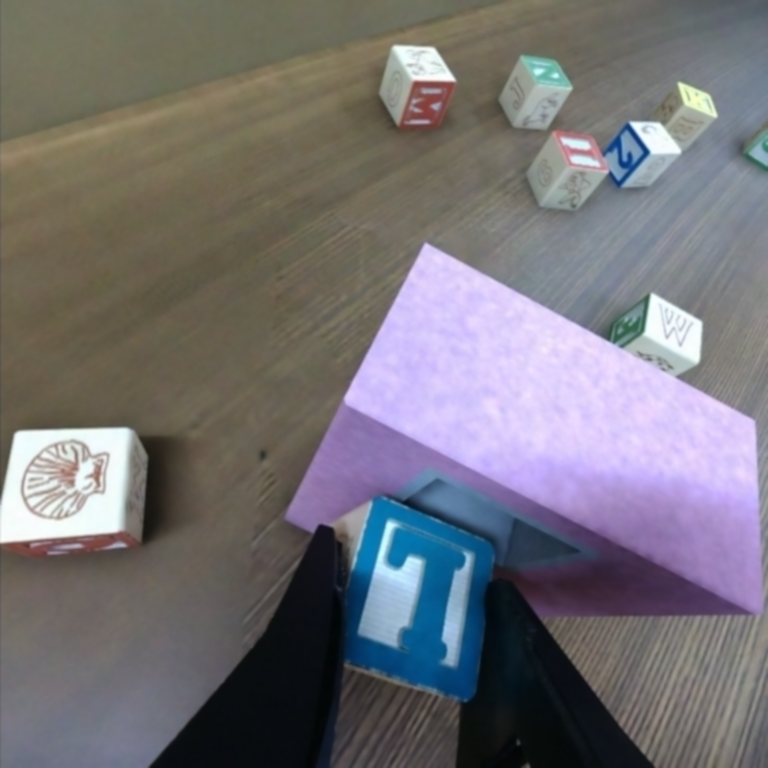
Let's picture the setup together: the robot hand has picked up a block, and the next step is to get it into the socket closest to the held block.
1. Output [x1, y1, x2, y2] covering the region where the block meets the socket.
[240, 308, 700, 768]
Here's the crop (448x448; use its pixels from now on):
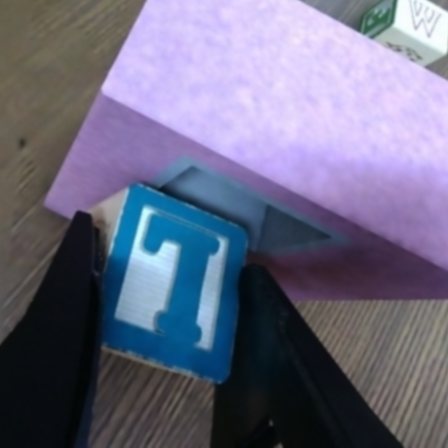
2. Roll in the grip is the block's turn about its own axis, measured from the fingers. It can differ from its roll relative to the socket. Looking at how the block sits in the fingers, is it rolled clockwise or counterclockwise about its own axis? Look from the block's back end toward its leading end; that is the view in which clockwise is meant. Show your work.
Across its leading end, its midline runs from (107, 193) to (214, 237)
Square in the fingers, that would run from (105, 195) to (218, 235)
So it's rolled about 8° clockwise
=> Clockwise
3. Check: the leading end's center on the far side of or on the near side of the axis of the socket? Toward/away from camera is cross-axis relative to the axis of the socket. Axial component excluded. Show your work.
Leading end at (162, 215), socket at (228, 214)
Gap along the axis ≈ 2.5 mm
Pushed straight in, it lands at (166, 206)
Its miss has a component of 14.5 px to the far side
Scale that way ≈ 1.35 px/mm
Offset = 14.5 / 1.35 = 10.7 mm
=> Far side
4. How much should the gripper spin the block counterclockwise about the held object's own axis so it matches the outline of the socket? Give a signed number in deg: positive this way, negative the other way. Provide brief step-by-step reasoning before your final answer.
Across its leading end, its midline runs from (107, 193) to (214, 237)
Matched to the socket, that would run from (105, 194) to (217, 236)
So it's rolled about 7° clockwise
=> 7
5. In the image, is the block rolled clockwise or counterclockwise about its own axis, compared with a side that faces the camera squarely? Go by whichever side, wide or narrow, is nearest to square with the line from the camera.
Clockwise
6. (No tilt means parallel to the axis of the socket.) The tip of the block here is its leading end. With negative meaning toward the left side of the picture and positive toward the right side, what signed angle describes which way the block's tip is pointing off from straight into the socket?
-7°
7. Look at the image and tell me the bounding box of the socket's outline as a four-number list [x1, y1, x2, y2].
[145, 165, 333, 252]
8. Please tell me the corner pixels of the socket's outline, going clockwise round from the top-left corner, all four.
(145, 197), (192, 165), (333, 237), (255, 252)
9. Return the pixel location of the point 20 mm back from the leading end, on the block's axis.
(141, 303)
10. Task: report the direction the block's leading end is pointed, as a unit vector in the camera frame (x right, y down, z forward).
[0.26, -0.81, 0.53]
